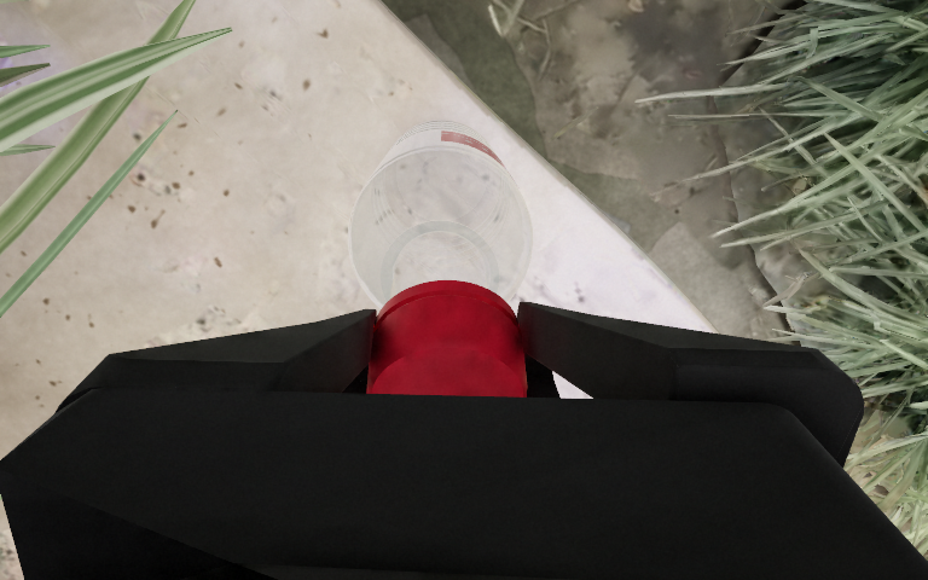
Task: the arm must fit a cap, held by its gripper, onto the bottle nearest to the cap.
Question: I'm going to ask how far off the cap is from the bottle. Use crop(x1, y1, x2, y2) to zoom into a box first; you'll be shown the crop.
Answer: crop(370, 190, 600, 420)
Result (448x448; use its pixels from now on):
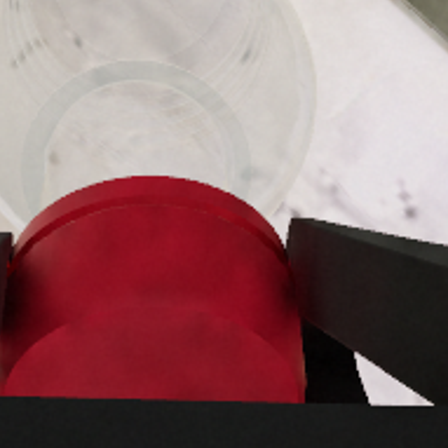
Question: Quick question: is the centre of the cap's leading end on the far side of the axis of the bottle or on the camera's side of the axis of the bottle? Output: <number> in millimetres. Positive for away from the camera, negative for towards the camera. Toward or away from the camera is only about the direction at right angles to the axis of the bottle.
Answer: -0.1
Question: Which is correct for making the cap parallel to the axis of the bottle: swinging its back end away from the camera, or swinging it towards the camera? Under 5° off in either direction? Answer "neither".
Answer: Towards
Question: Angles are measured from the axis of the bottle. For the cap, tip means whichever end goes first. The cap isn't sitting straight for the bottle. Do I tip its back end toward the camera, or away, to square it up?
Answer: Toward
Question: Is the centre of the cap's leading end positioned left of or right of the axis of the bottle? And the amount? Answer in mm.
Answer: Right, 1.6 mm
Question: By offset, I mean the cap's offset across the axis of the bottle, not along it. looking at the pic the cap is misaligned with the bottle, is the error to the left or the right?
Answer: to the right
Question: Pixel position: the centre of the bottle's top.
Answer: (136, 212)
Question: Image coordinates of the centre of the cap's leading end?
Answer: (149, 285)
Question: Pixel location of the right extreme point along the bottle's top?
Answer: (232, 213)
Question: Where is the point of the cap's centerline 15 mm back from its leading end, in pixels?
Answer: (150, 389)
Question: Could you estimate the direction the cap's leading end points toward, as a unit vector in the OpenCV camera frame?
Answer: [-0.03, -0.64, 0.76]
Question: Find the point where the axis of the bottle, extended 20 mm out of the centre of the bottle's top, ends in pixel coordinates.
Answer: (134, 272)
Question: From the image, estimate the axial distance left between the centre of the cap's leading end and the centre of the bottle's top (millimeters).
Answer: 23.8 mm
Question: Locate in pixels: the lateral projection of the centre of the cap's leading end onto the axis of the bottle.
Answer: (134, 286)
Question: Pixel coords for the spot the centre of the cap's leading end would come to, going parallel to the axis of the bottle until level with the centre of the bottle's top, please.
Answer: (148, 211)
